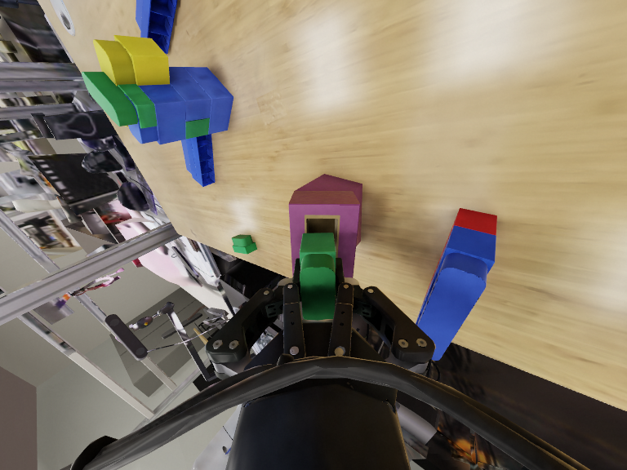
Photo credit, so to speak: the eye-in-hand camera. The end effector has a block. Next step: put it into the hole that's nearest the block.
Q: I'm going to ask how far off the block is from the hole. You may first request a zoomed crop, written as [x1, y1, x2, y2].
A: [240, 170, 380, 310]
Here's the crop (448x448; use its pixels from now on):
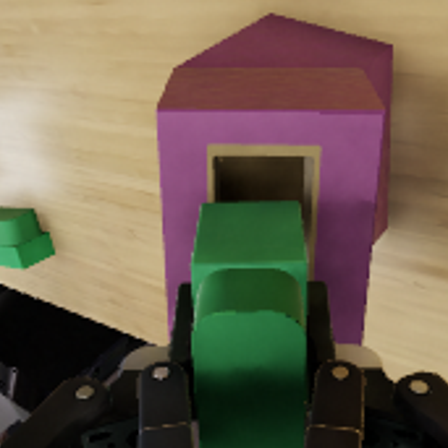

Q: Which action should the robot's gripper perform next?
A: Shift the block 3 mm right and 12 mm to the near side. Then push it straight in.
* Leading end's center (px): (252, 285)
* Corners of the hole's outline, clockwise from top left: (212, 155), (314, 156), (305, 321), (215, 320)
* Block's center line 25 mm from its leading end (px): (251, 330)
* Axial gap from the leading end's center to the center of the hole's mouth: 7 mm
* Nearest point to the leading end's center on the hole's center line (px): (262, 254)
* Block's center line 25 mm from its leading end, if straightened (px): (251, 330)
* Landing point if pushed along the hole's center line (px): (252, 274)
